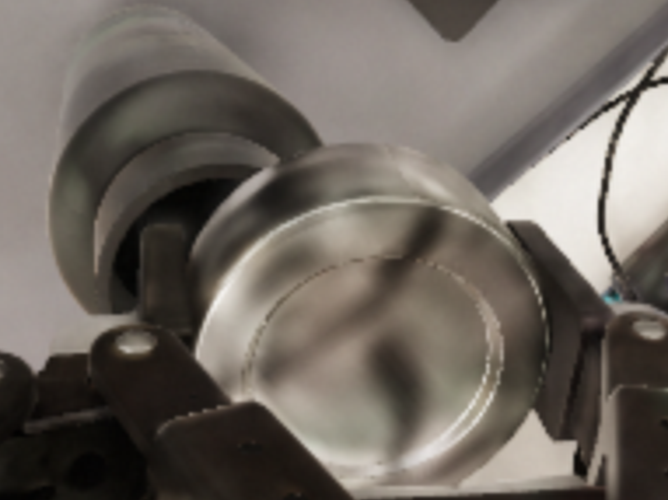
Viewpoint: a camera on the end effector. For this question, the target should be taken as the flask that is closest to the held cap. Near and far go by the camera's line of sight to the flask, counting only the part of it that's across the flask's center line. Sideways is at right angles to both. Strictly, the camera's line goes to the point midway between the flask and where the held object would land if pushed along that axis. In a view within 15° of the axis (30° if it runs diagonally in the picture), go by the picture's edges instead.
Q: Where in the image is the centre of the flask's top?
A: x=221, y=286

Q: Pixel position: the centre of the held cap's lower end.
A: x=349, y=301

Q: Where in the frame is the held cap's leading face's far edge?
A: x=408, y=420

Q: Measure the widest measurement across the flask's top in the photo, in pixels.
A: 251

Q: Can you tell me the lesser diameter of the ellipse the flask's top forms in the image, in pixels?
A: 231

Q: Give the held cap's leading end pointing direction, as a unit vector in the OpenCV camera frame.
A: [0.01, -0.43, 0.90]

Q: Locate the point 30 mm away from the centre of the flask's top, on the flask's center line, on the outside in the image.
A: x=245, y=349

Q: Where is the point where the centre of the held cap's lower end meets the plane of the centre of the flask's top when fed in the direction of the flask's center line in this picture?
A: x=311, y=247

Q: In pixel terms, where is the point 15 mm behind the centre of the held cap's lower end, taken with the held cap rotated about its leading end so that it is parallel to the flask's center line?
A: x=373, y=336

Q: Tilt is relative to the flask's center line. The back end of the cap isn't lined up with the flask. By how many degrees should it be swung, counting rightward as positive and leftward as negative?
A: +7°

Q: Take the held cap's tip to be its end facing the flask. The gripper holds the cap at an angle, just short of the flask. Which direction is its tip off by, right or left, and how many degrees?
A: Right, 7 degrees

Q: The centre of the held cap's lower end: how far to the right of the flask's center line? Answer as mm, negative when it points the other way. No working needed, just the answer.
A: +19.1

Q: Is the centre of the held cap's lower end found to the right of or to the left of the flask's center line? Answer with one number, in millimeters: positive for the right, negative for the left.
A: +19.1
